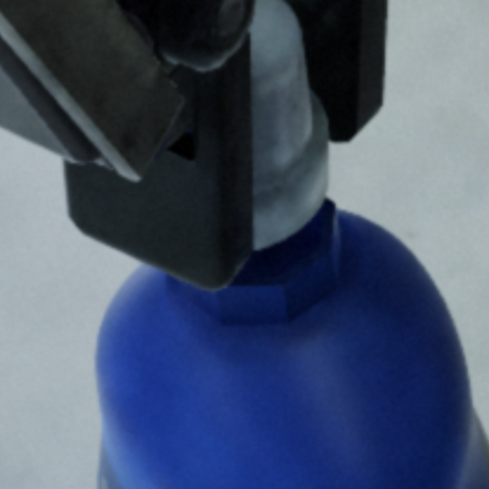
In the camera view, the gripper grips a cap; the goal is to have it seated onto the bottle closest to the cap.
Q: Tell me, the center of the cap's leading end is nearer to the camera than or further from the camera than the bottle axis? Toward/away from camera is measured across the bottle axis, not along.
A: further

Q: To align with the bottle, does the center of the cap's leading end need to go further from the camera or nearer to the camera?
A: nearer

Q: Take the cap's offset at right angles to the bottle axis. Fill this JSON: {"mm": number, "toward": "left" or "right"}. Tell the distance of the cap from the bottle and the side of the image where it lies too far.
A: {"mm": 2.7, "toward": "left"}

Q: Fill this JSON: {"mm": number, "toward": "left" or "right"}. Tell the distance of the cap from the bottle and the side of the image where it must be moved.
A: {"mm": 2.7, "toward": "right"}

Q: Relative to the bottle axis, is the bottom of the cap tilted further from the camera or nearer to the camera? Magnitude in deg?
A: further, 1°

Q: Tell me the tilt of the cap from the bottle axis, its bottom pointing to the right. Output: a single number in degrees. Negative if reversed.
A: -6

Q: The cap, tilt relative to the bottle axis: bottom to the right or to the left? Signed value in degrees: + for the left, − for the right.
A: 6
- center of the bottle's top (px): (255, 227)
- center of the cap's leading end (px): (223, 182)
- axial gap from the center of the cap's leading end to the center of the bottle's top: 4.7 mm
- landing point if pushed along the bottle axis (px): (228, 210)
